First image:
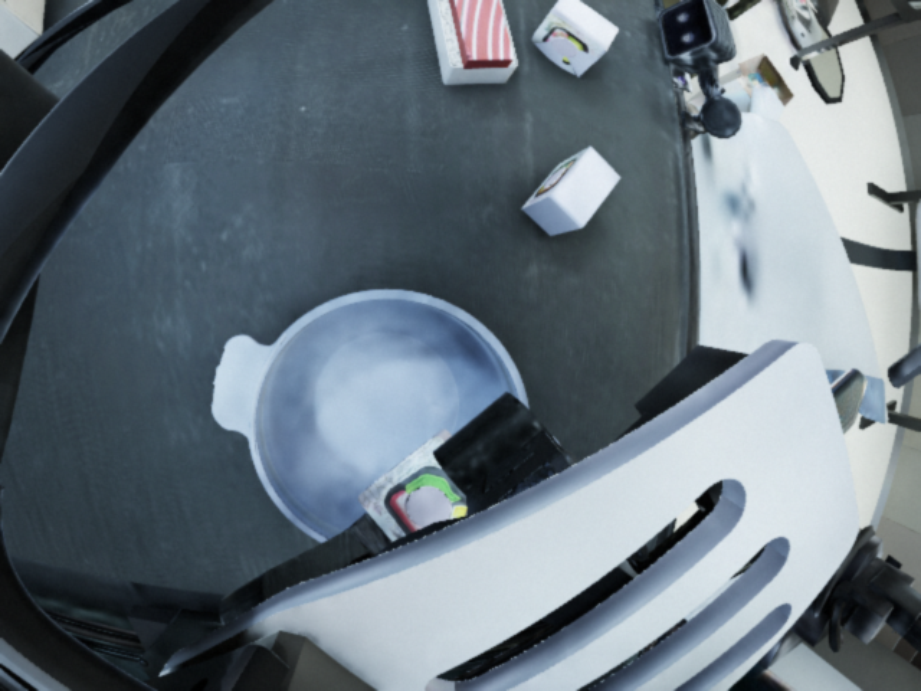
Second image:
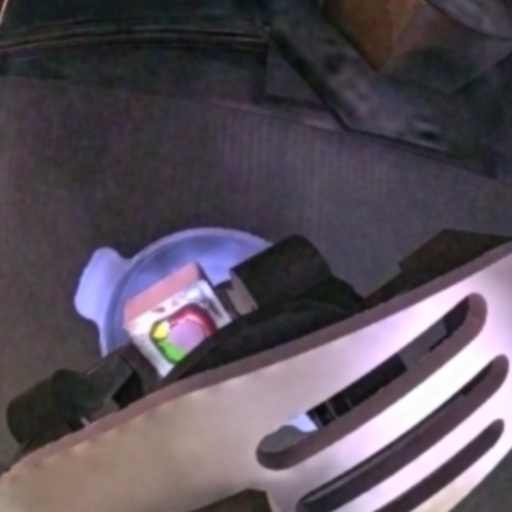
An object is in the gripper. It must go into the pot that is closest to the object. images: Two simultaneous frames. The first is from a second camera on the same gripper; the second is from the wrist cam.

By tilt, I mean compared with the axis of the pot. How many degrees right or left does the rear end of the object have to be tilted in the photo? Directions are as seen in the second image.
18° left.

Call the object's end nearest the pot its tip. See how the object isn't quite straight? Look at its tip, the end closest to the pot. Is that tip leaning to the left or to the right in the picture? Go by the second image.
Left

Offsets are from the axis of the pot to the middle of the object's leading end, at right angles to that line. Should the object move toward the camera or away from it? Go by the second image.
away

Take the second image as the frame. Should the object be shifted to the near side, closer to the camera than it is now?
No

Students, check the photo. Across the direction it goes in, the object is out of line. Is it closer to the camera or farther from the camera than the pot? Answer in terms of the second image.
Closer

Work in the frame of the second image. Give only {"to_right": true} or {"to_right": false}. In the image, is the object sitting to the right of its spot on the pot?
{"to_right": false}

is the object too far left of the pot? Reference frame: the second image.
yes

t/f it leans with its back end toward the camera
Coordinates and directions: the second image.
false

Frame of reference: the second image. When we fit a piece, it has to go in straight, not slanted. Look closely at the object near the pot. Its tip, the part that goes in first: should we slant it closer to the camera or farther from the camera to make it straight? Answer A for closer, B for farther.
B

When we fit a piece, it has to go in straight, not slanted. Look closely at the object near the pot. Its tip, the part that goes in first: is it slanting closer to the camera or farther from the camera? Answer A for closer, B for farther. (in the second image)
A
